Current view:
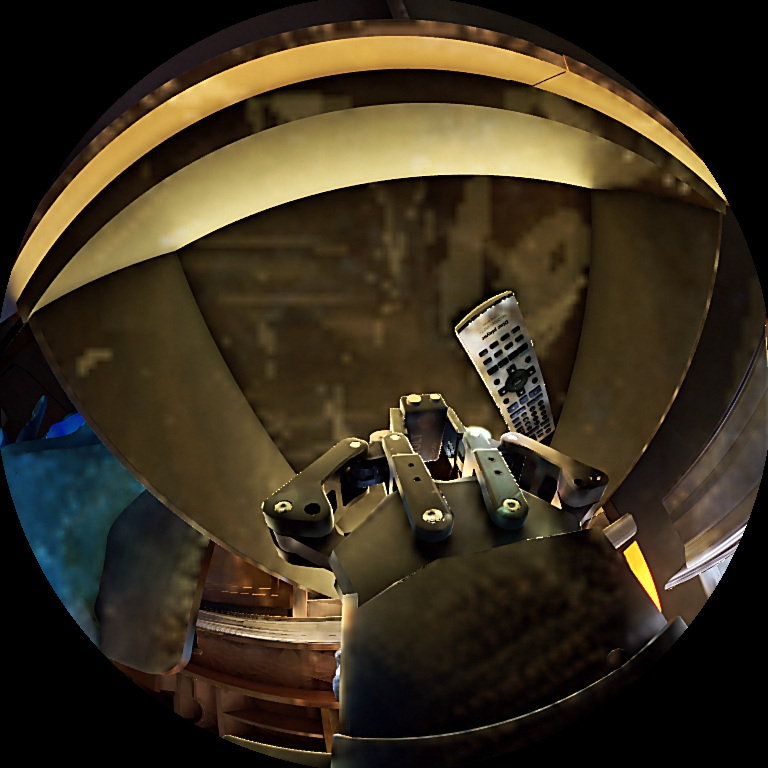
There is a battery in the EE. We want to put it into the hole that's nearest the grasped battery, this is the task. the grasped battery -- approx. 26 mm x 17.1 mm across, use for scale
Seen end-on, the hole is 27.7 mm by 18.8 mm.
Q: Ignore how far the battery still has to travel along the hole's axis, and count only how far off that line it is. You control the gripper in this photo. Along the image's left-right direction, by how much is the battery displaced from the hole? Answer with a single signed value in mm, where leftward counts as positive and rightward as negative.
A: +18.8 mm
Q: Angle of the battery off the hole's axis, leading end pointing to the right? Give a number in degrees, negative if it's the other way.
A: 1
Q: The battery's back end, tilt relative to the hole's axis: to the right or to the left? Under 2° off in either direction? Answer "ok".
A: ok
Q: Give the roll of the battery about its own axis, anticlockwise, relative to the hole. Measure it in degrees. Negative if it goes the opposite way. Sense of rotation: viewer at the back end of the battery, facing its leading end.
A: 1
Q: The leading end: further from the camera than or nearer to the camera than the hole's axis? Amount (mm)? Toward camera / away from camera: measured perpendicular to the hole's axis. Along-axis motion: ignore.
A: Further, 0.5 mm
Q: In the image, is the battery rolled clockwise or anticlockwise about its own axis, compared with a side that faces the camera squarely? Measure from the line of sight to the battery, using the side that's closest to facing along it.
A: Anticlockwise
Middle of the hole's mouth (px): [439, 475]
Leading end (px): [417, 454]
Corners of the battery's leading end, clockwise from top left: [397, 448], [431, 444], [438, 460], [401, 465]
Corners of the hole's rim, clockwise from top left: [418, 468], [453, 463], [461, 483], [424, 489]
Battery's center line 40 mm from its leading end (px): [423, 408]
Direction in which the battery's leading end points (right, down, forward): [-0.01, 0.85, 0.52]
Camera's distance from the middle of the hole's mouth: 20.3 cm
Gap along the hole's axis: 18.6 mm
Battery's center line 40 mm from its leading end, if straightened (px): [423, 411]
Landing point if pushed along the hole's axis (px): [415, 470]
